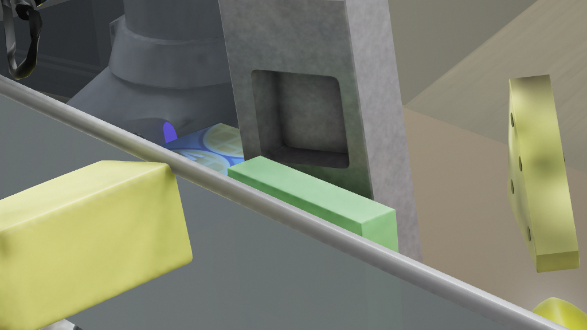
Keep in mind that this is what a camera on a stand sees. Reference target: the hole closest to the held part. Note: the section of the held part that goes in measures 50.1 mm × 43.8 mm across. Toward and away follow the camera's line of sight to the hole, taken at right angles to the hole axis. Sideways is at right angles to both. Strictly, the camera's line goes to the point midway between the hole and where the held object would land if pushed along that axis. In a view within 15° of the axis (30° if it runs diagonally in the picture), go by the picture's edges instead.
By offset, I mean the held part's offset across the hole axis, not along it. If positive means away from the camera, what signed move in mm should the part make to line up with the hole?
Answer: +7.9 mm
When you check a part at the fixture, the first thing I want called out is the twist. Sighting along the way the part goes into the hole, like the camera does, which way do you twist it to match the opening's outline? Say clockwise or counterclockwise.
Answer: clockwise
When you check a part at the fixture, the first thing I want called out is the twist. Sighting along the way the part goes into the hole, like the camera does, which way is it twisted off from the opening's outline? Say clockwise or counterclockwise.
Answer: counterclockwise
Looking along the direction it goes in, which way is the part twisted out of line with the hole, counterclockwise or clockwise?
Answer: It's twisted 7° counterclockwise out of line.
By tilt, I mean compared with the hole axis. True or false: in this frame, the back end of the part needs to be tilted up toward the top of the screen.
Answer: False
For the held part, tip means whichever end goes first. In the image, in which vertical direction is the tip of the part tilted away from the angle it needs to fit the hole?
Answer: Down
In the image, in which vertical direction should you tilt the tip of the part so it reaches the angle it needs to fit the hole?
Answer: Up
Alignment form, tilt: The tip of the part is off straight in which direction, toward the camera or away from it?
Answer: The tip is off straight by 8° toward the camera.
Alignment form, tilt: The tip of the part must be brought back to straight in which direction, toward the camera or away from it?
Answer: The tip must be brought back 8° away from the camera.
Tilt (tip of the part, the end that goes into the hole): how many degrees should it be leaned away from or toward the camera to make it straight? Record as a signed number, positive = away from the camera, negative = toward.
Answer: 8°
